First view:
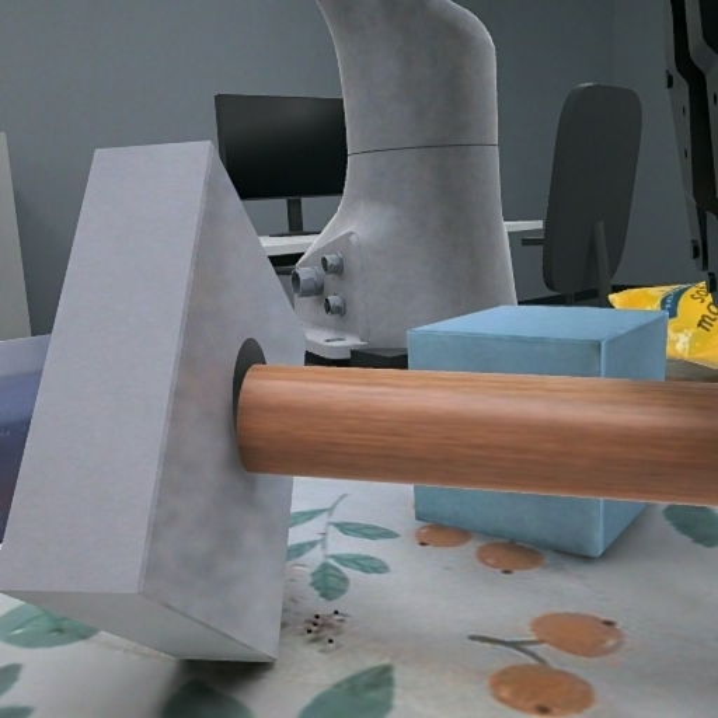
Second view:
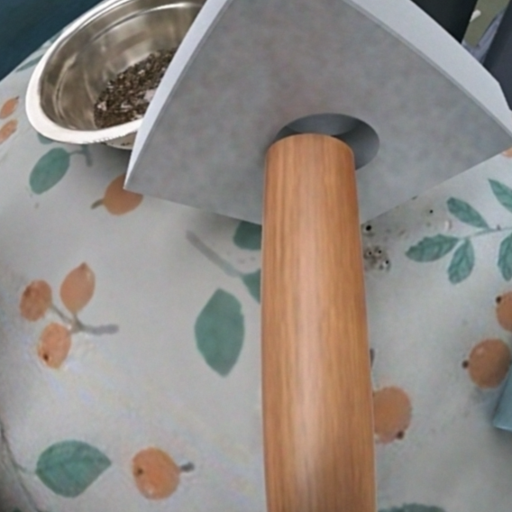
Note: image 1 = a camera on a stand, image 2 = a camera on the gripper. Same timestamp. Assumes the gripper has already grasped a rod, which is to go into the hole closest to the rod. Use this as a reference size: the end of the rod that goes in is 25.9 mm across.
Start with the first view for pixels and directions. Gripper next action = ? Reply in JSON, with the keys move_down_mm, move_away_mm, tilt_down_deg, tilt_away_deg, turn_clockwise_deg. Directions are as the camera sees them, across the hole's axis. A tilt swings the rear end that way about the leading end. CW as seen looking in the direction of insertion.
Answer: {"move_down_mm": -4.2, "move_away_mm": 3.9, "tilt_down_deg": -4, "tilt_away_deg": 0, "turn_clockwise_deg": 0}
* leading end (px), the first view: (252, 418)
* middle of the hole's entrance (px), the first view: (252, 400)
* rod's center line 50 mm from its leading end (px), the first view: (466, 431)
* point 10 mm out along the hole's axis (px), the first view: (293, 399)
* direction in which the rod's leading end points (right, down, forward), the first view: [-0.98, -0.05, 0.17]
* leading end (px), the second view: (309, 157)
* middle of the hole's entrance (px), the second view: (326, 148)
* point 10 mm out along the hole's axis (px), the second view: (328, 177)
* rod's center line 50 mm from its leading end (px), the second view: (313, 334)
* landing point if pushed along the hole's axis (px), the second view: (309, 154)
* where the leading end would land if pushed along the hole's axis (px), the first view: (247, 418)
